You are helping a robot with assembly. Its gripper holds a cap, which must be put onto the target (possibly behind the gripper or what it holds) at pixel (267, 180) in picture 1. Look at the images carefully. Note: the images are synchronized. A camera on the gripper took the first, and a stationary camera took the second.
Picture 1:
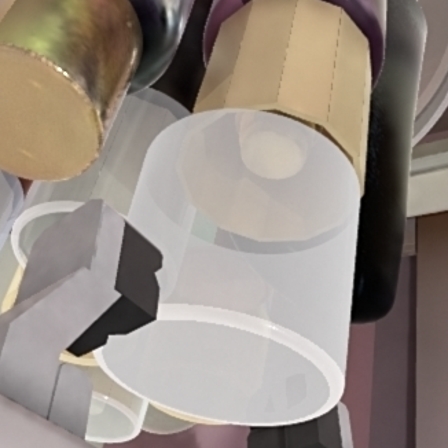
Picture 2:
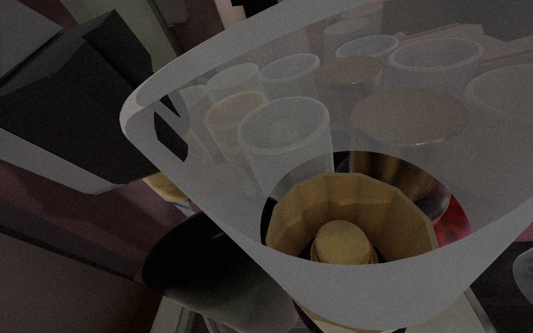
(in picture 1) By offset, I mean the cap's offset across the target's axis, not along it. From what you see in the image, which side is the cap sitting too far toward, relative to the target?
The left
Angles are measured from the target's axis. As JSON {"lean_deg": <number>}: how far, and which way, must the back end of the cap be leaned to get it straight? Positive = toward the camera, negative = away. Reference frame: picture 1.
{"lean_deg": 5}
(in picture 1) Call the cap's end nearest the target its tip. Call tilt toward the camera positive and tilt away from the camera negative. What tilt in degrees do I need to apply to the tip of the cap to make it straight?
-5°
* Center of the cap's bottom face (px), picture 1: x=249, y=190
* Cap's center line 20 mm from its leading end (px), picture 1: x=235, y=263
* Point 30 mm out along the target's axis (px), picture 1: x=247, y=284
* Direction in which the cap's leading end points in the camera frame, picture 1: [0.18, -0.82, 0.54]
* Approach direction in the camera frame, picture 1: [0.18, -0.77, 0.61]
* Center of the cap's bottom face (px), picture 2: x=344, y=212
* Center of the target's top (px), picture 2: x=341, y=230
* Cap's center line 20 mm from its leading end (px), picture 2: x=335, y=160
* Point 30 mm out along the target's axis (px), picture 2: x=339, y=150
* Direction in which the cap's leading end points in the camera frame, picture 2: [0.35, 0.69, 0.64]
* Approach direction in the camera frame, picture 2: [0.27, 0.68, 0.68]
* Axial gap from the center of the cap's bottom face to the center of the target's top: 3.8 mm
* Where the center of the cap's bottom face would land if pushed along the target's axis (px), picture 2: x=344, y=219
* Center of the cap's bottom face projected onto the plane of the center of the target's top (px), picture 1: x=252, y=178
